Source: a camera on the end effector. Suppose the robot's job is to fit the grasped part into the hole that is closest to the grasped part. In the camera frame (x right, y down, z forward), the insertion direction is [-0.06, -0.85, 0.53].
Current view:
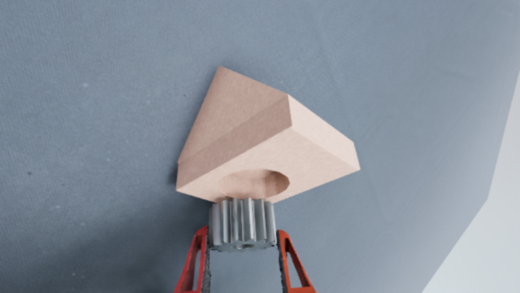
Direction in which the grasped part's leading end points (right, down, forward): [-0.08, -0.88, 0.47]
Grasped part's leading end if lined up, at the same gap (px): [253, 189]
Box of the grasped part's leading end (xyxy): [209, 197, 272, 216]
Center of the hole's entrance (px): [253, 185]

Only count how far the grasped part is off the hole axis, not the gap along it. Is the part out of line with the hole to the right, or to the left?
left

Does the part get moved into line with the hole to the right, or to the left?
right
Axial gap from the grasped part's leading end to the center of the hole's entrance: 2.6 mm
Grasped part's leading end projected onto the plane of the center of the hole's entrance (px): [241, 204]
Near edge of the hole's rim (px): [253, 168]

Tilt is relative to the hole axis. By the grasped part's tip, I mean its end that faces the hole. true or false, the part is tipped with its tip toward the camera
true

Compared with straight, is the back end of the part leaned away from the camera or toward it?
Away from the camera
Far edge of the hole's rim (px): [253, 199]

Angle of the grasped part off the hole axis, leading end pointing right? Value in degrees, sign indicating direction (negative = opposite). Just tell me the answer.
-1

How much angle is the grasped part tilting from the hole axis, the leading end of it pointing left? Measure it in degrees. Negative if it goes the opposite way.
1
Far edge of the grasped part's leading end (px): [242, 216]
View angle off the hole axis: 66°
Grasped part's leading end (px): [241, 207]

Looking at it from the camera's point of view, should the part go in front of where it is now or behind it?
front

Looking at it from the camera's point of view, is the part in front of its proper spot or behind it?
behind
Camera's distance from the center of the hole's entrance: 17.9 cm
